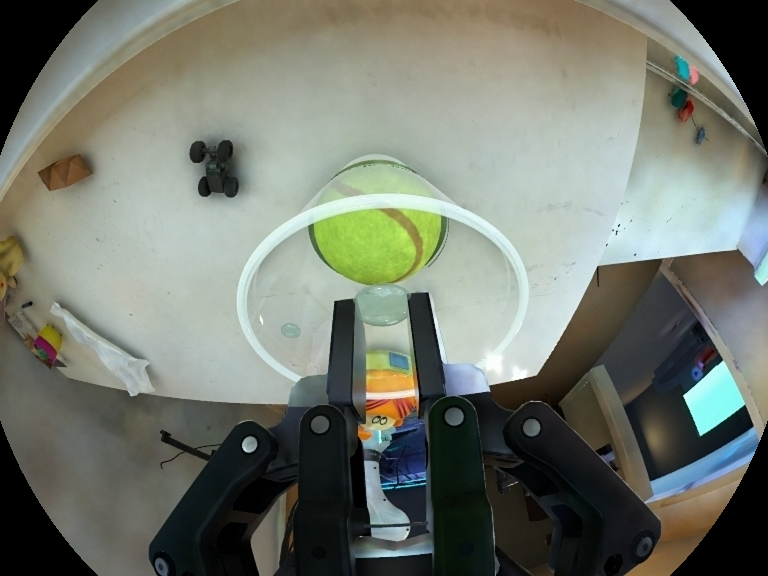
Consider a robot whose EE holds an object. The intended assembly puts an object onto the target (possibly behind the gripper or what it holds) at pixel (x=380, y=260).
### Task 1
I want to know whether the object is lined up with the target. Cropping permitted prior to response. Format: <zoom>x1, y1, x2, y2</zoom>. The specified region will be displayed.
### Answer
<zoom>310, 210, 460, 360</zoom>
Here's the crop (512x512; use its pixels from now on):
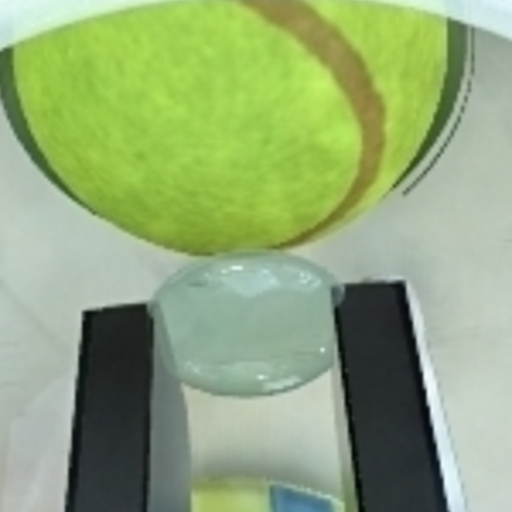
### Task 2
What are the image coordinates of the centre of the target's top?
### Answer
(239, 173)
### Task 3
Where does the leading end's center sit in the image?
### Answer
(248, 302)
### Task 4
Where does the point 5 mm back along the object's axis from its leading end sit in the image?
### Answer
(250, 344)
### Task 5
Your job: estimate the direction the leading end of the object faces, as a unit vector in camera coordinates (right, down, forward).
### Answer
[-0.05, -0.78, 0.62]
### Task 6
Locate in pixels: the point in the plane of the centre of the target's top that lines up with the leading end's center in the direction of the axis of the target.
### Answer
(236, 149)
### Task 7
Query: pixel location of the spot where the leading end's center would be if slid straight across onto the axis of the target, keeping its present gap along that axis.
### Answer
(251, 328)
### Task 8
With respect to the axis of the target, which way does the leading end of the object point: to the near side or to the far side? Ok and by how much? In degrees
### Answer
near side, 8°
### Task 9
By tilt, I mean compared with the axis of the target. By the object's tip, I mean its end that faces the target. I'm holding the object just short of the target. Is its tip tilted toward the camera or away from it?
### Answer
Toward the camera.
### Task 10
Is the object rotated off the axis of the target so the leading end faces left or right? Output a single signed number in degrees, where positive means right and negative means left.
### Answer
1
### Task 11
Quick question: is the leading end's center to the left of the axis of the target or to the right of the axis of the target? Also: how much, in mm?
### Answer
left, 0.2 mm
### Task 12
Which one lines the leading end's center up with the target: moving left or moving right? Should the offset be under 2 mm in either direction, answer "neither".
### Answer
neither
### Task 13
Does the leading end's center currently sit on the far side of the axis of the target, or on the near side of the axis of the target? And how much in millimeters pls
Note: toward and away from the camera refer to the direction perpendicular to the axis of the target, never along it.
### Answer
near side, 3.7 mm
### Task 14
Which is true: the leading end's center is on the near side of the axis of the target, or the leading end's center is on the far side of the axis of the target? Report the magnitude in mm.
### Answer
near side, 3.7 mm
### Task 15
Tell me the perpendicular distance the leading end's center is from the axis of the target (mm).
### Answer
3.7 mm
